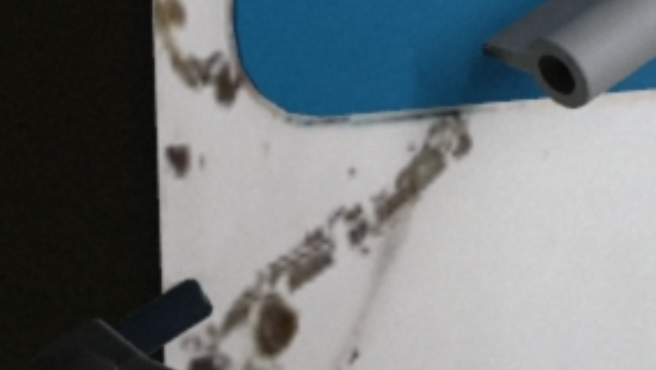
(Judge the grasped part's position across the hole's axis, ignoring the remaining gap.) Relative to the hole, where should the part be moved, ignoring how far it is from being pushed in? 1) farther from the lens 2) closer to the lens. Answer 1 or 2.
2
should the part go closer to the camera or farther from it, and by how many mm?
closer to the camera, 6.0 mm
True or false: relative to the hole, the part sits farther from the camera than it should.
True
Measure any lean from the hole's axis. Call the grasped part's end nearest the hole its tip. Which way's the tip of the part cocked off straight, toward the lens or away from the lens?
Toward
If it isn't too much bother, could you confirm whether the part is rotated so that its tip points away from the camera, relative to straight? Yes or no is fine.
No
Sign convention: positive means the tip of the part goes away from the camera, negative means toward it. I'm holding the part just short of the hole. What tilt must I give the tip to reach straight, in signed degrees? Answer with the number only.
12
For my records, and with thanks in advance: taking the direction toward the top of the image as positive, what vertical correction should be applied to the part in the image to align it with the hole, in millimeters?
-3.5 mm
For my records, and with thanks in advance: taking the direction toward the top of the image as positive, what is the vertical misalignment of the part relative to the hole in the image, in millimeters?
+3.5 mm
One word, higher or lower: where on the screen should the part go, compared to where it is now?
lower
